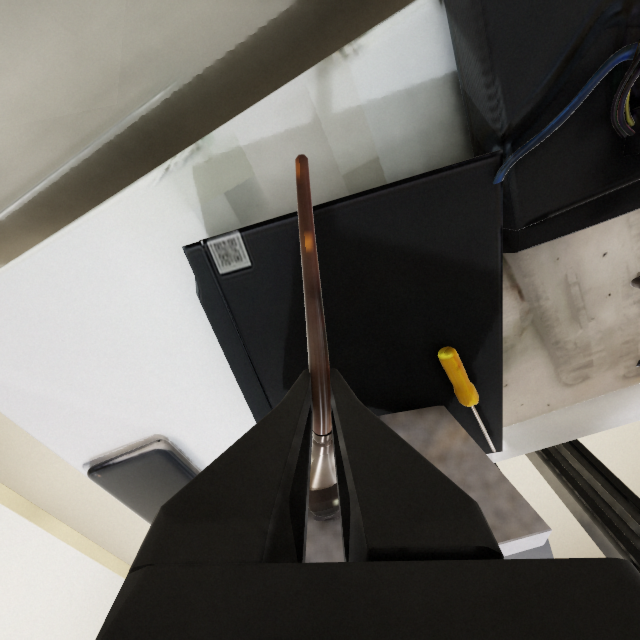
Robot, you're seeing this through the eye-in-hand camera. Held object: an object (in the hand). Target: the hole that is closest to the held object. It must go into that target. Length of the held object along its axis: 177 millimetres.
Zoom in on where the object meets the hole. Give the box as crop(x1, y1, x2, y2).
crop(250, 380, 400, 530)
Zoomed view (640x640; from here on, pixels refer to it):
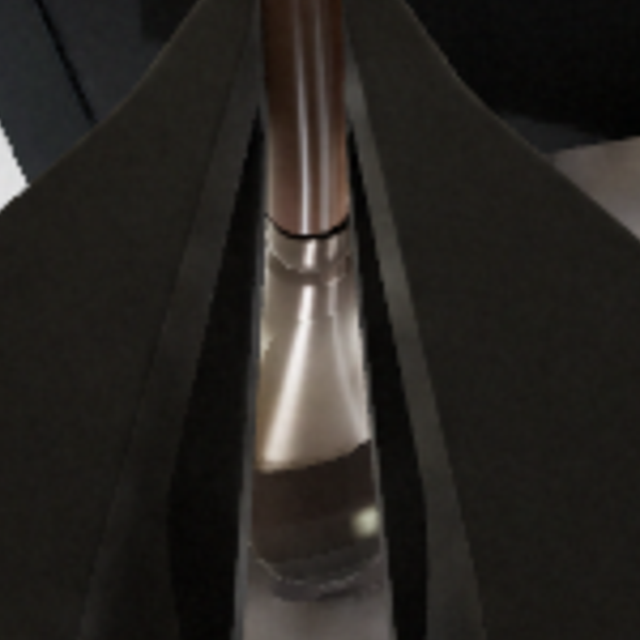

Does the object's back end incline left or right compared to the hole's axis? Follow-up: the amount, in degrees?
1.7° left

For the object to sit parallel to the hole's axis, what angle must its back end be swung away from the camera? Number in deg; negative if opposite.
0.8

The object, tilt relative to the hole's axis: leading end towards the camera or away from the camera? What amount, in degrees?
0.8° away

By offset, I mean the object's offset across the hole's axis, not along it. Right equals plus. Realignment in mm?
1.5 mm

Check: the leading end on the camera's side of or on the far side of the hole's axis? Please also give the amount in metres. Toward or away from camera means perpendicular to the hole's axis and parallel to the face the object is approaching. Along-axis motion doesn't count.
0.0037 m to the camera's side

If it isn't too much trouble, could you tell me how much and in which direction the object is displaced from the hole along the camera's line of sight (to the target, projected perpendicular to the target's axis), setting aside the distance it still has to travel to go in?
3.7 mm toward the camera

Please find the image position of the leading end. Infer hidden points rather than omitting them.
(337, 579)

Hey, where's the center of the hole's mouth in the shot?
(347, 569)

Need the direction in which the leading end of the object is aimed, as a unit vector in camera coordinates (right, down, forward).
[0.05, 0.90, 0.43]

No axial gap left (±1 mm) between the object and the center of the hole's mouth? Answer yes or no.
No

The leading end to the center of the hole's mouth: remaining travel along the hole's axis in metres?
0.0044 m

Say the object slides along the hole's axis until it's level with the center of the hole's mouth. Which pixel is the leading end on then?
(337, 598)
